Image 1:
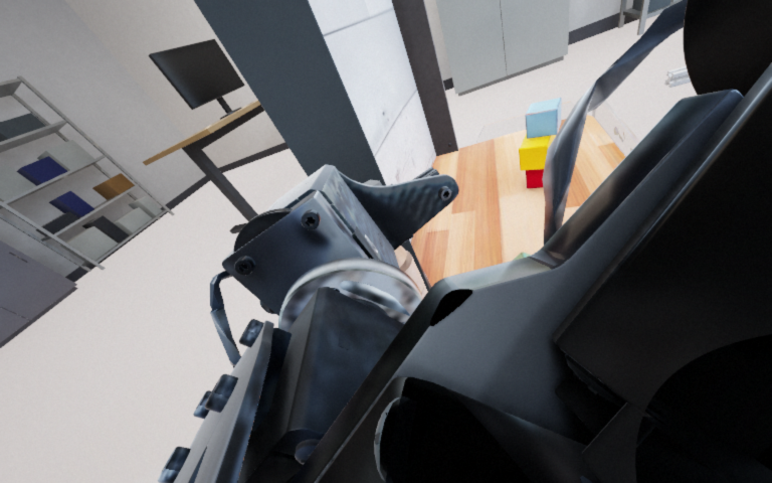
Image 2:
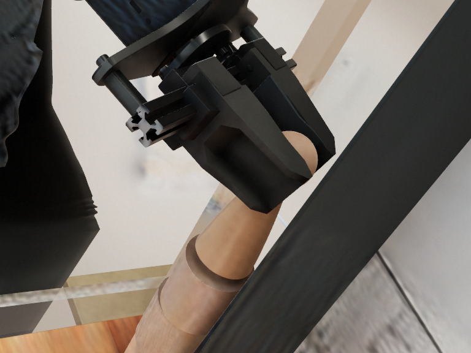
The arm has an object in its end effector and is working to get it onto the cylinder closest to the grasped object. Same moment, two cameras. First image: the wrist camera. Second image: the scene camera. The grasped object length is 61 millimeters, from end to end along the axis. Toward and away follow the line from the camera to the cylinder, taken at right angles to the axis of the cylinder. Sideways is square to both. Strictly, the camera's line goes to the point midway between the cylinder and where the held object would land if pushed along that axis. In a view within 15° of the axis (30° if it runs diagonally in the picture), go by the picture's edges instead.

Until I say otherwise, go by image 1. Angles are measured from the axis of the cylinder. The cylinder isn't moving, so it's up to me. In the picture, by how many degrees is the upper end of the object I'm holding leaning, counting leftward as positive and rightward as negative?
7°

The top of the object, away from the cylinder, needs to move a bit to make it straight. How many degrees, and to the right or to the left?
7° to the right
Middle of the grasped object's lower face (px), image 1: x=392, y=260
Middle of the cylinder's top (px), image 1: x=394, y=262
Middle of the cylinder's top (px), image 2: x=220, y=261
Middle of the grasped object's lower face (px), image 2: x=223, y=255
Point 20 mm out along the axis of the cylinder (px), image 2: x=240, y=228
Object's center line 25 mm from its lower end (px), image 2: x=254, y=210
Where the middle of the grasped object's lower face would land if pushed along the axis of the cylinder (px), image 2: x=220, y=260
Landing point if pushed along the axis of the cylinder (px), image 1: x=393, y=263
